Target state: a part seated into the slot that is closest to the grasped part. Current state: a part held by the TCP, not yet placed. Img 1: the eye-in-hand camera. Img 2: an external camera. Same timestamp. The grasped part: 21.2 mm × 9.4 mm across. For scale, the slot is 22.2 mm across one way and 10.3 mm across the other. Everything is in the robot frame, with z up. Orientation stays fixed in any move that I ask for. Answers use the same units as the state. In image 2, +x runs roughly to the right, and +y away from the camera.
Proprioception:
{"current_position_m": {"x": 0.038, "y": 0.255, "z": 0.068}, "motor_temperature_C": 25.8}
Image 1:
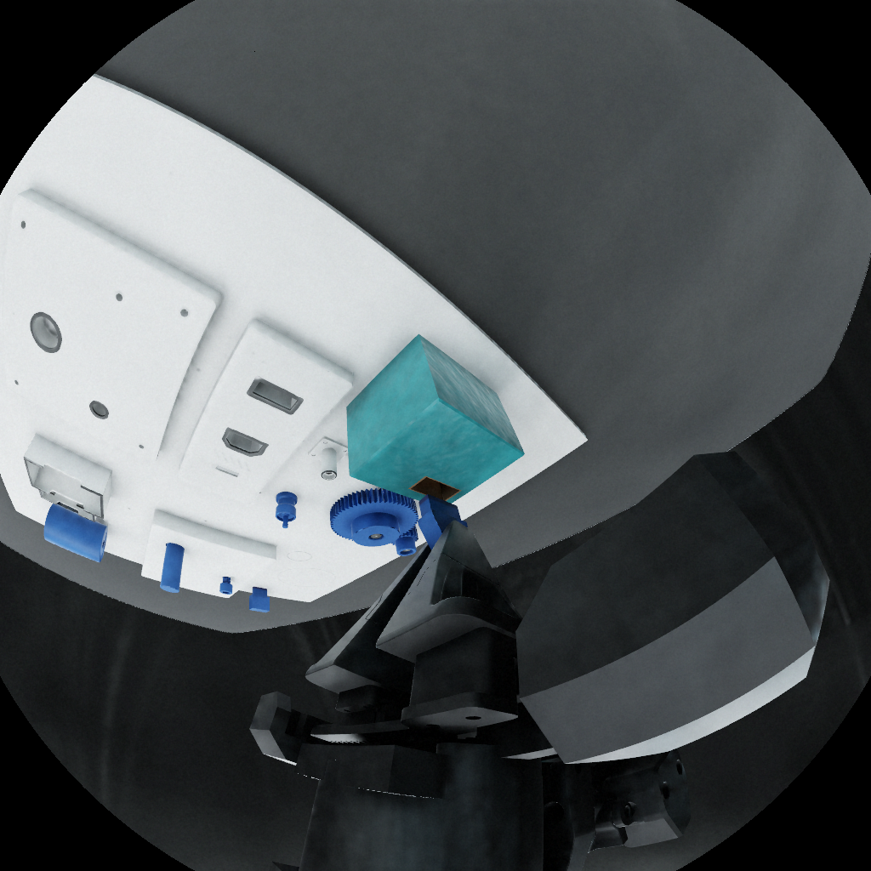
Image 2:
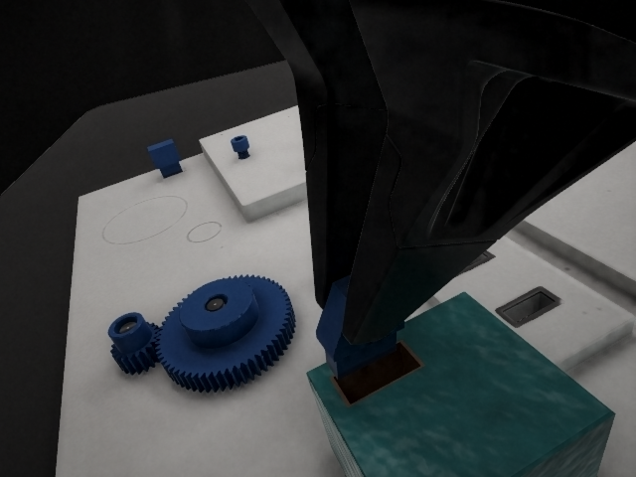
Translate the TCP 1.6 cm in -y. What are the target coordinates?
{"x": 0.038, "y": 0.239, "z": 0.068}
